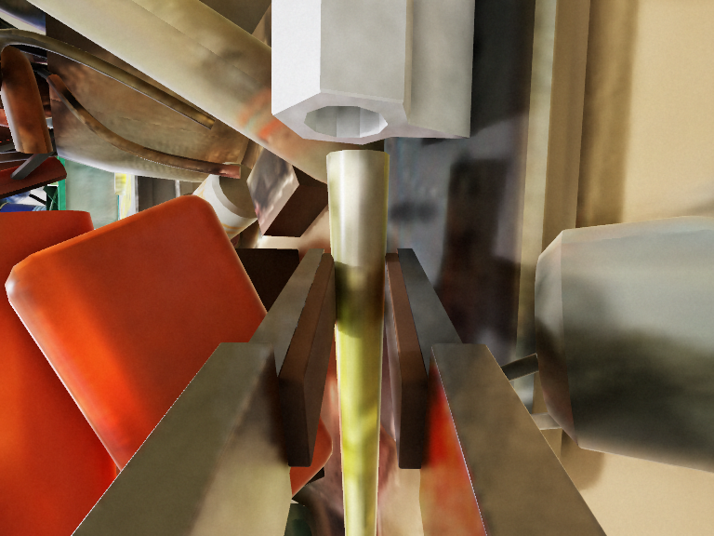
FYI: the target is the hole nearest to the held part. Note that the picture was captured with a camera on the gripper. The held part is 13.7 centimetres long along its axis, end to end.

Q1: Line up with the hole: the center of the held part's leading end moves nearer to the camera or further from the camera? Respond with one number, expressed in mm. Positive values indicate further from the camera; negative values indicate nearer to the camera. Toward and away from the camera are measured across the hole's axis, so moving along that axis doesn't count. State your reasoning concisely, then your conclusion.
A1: Leading end at (357, 155), hole at (345, 123)
Gap along the axis ≈ 7.8 mm
Pushed straight in, it lands at (358, 120)
Its miss has a component of 3.8 px nearer to the camera
Scale that way ≈ 1.6 px/mm
Offset = 3.8 / 1.6 = 2.4 mm
Final answer: +2.4
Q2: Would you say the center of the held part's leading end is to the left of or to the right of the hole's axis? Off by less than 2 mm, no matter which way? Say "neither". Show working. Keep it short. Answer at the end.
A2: Leading end at (357, 155), hole at (345, 123)
Gap along the axis ≈ 7.8 mm
Pushed straight in, it lands at (358, 120)
Its miss has a component of 12.9 px to the right
Scale that way ≈ 4.36 px/mm
Offset = 12.9 / 4.36 = 3.0 mm
Final answer: right
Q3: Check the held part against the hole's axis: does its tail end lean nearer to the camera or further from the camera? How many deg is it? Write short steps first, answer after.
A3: Leading end at (357, 155)
50 mm back along its center line: (359, 361)
If it were straight, that would be at (353, 371)
The difference has a component of 7.9 px further from the camera
At about 1.42 px/mm, that's 7.9 / 1.42 = 5.6 mm
Its tail end leans asin(5.6 / 50) = 6° that way, so its leading end points nearer to the camera
Final answer: further, 6 deg
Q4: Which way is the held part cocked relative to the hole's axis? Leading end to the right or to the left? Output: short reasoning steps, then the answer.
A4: Leading end at (357, 155)
50 mm back along its center line: (359, 361)
If it were straight, that would be at (353, 371)
The difference has a component of 6.0 px to the right
At about 4.1 px/mm, that's 6.0 / 4.1 = 1.5 mm
Its tail end leans asin(1.5 / 50) = 2° that way, so its leading end points to the left
Final answer: left
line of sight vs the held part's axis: 82 deg
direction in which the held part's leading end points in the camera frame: [-0.01, -0.99, -0.17]
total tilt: 7 deg
